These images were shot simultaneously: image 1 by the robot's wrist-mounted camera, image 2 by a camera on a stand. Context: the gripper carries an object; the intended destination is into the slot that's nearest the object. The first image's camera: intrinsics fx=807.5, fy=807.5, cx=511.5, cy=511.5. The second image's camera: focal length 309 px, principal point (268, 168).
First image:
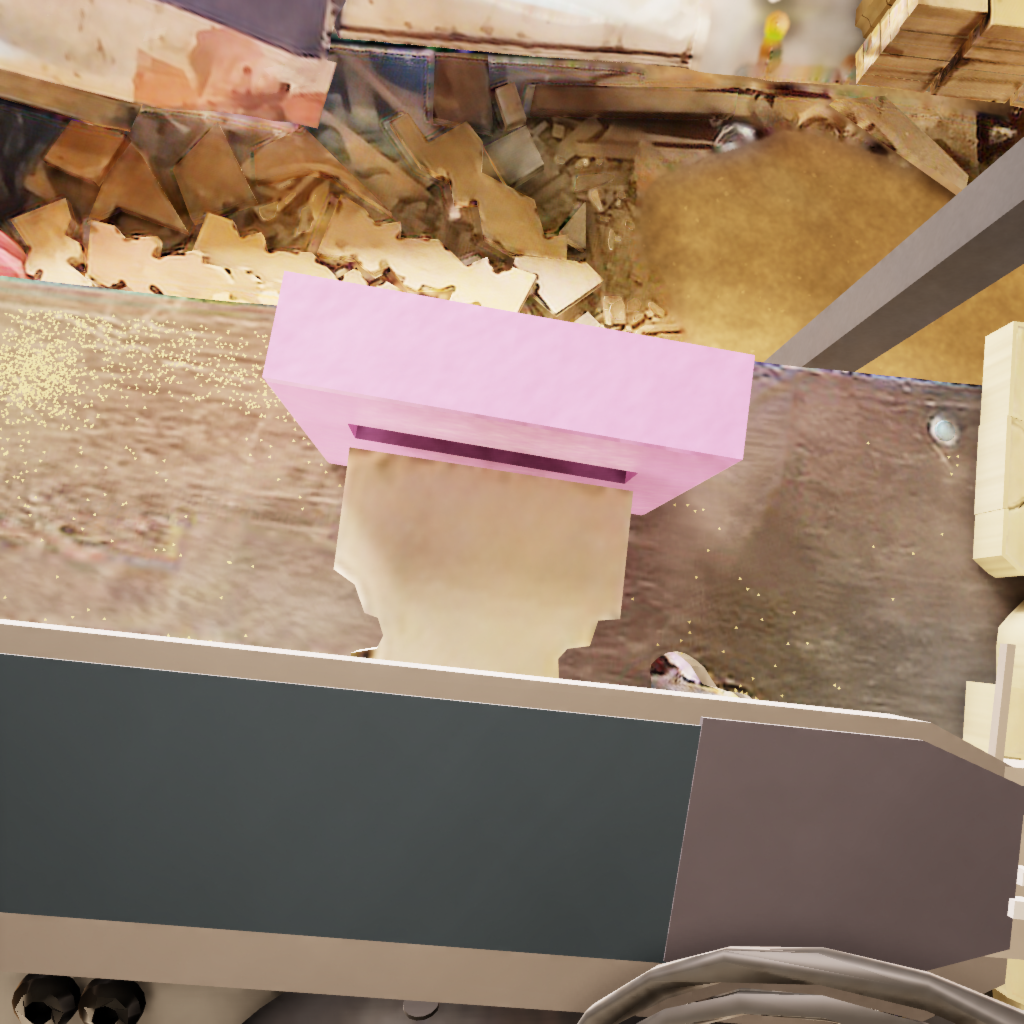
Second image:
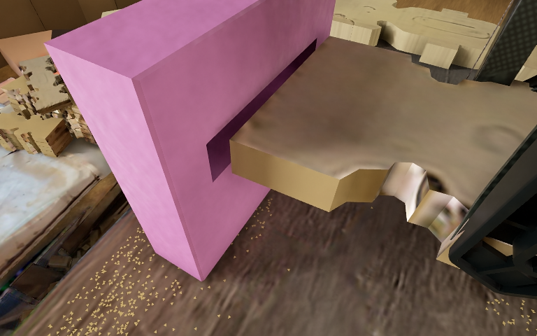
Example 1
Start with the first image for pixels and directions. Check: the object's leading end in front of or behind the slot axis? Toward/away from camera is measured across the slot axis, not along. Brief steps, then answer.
The first image: leading end at (491, 473), slot at (492, 455)
The second image: leading end at (287, 93), slot at (272, 99)
Let g be the gap along the axis, d the offset away from the first image's camera, and s the offset to the right in the first image
s ≈ 0.4 mm
In the first image it looks 4.1 mm out along the axis: 0.98 g + 0.21 d = 4.1
In the second image it looks -3.4 mm across the axis (down is positive): 0.76 d - 0.65 s = -3.4
Solving: g = 5.1 mm, d = -4.1 mm
Answer: in front
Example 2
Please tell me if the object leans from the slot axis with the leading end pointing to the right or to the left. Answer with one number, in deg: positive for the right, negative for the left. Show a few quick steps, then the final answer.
Leading end at (491, 473)
30 mm back along its center line: (472, 602)
If it were straight, that would be at (470, 601)
The difference has a component of 1.9 px to the right
At about 4.43 px/mm, that's 1.9 / 4.43 = 0.4 mm
Its back end leans asin(0.4 / 30) = 1° that way, so its leading end points to the left
Answer: -1
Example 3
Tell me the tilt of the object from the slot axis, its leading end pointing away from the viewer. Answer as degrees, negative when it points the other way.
1
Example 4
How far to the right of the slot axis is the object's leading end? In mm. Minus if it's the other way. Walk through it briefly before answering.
Leading end at (491, 473), slot at (492, 455)
Gap along the axis ≈ 5.1 mm
Pushed straight in, it lands at (495, 451)
Its miss has a component of 1.9 px to the right
Scale that way ≈ 4.26 px/mm
Offset = 1.9 / 4.26 = 0.4 mm
Answer: 0.4
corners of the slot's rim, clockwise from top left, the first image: (347, 423), (638, 472), (624, 483), (355, 438)
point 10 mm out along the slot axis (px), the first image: (485, 496)
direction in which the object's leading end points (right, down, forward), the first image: [0.14, -0.98, 0.16]
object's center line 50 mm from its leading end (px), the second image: (457, 149)
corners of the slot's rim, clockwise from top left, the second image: (206, 144), (317, 37), (312, 73), (212, 182)
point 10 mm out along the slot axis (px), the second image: (299, 109)
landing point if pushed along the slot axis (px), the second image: (273, 88)
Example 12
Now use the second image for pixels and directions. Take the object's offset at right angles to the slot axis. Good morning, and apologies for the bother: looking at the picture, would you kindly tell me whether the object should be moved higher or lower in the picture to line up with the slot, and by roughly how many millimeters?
Lower, by 3.4 mm
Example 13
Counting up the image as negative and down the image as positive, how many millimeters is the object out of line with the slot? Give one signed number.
-3.4 mm
